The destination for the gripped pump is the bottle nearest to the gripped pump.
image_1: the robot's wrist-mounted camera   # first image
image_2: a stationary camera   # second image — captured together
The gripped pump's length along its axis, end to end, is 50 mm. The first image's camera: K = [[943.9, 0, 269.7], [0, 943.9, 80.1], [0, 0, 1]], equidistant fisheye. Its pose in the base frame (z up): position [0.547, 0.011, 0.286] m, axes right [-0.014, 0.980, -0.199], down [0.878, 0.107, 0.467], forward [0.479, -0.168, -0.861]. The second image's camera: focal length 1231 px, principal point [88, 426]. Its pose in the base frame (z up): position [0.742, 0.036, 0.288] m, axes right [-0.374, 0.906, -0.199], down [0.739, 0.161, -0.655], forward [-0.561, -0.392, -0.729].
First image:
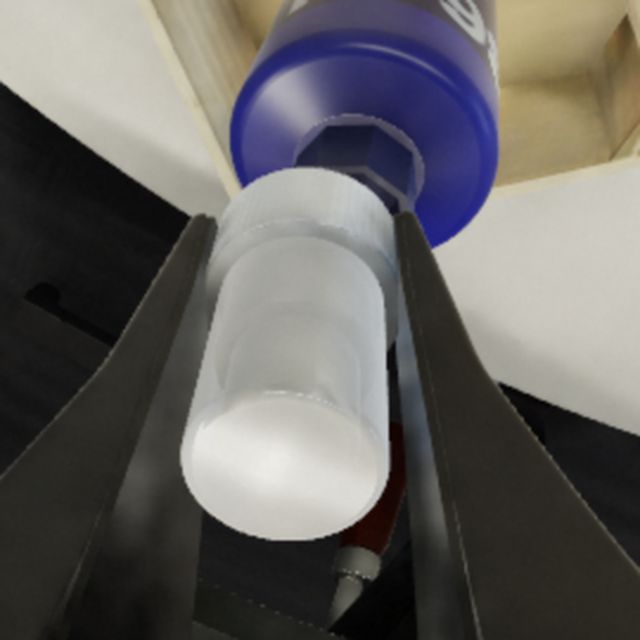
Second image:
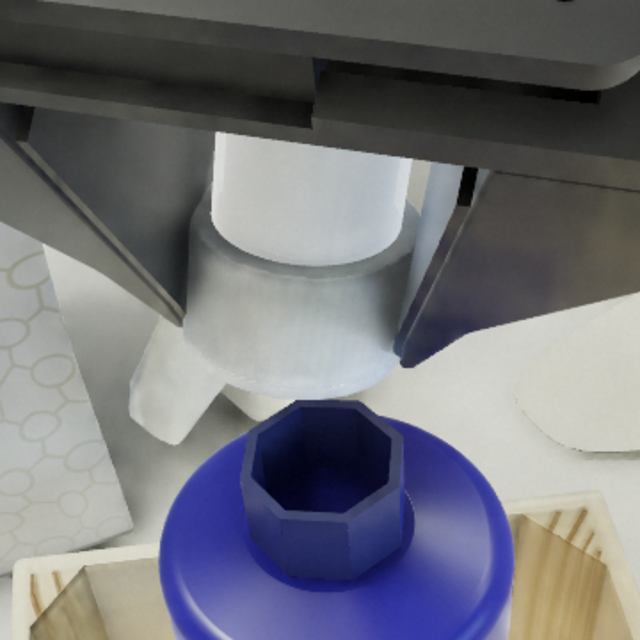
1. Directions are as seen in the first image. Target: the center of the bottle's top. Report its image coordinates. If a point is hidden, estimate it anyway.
[347, 218]
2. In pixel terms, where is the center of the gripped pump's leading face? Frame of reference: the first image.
[307, 253]
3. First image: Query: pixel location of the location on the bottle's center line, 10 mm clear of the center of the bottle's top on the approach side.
[338, 256]
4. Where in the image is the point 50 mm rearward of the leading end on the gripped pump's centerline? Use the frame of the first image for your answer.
[283, 470]
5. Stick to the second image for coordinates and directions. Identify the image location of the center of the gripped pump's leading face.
[292, 332]
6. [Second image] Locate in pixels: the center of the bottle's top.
[320, 457]
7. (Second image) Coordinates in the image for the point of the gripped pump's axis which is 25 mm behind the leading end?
[312, 152]
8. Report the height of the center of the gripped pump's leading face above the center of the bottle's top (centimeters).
1.71 cm
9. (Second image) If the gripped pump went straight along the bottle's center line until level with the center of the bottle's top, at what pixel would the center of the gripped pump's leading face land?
[302, 421]
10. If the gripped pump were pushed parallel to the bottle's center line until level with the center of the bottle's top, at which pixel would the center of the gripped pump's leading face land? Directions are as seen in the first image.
[324, 188]
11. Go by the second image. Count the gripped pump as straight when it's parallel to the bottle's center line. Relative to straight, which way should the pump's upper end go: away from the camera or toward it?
Its upper end should go toward the camera.
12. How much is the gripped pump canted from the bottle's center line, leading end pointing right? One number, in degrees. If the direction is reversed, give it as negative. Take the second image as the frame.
-10
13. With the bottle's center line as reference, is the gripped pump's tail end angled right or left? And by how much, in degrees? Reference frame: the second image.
right, 10°
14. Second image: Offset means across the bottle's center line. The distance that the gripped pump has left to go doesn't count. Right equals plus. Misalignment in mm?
-1.9 mm
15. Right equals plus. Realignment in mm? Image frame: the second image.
1.9 mm
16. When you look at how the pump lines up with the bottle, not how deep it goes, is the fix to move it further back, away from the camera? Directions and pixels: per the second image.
No
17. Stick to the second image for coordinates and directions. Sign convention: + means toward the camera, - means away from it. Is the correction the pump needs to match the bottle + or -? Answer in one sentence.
The correction is +.
